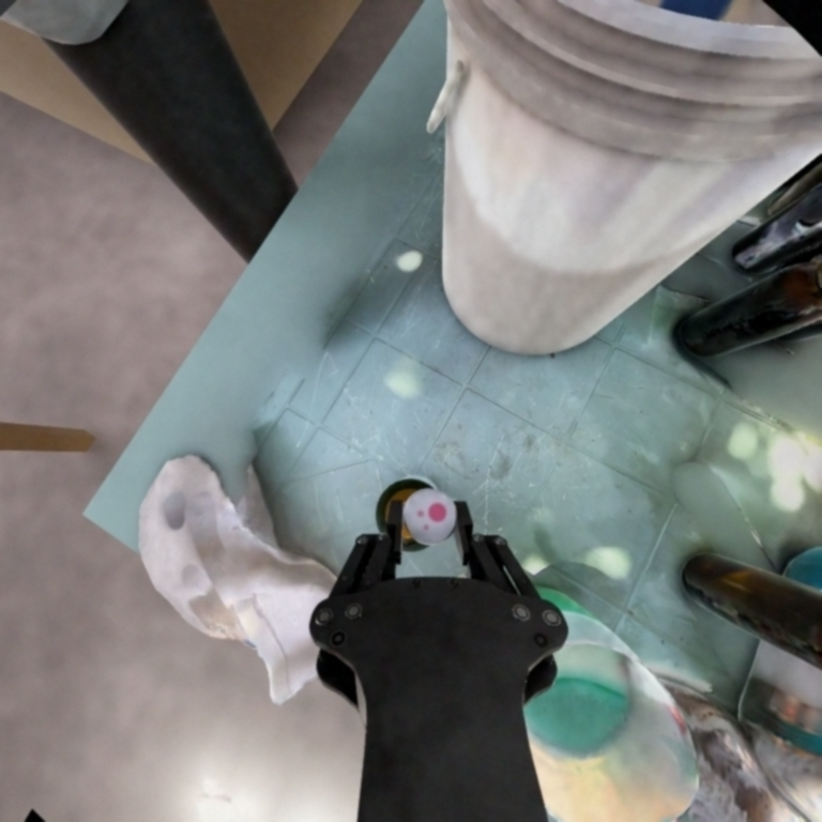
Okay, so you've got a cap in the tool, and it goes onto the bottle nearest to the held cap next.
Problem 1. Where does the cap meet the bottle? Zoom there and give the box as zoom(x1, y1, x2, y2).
zoom(340, 470, 480, 610)
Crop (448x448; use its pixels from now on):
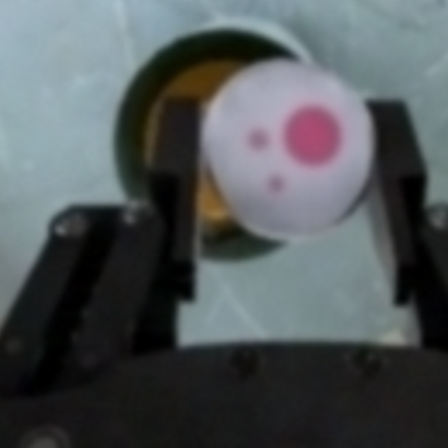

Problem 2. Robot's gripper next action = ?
Swing the cap's back end 4° left and 6° down in the image, pivoting on its leading end. Move the cap 12.7 mm left and 7.5 mm down in the image. Then slide it straight on.

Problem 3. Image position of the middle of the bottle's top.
[214, 179]

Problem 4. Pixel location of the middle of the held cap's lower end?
[282, 142]

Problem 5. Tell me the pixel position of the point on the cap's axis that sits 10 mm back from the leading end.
[286, 145]

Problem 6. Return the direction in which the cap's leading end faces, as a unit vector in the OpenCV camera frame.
[-0.01, 0.27, 0.96]

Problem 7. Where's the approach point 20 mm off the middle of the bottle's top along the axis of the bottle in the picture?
[205, 205]

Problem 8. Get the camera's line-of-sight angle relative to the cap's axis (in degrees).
5

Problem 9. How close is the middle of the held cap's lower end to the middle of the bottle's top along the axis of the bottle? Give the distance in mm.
Hard to tell when looking along the axis: about 0 to 16 mm. A side view would help.

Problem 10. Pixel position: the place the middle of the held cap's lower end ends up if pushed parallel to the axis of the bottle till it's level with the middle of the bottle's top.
[282, 138]

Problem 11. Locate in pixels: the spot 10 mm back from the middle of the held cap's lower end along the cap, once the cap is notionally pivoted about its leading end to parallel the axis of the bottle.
[282, 152]
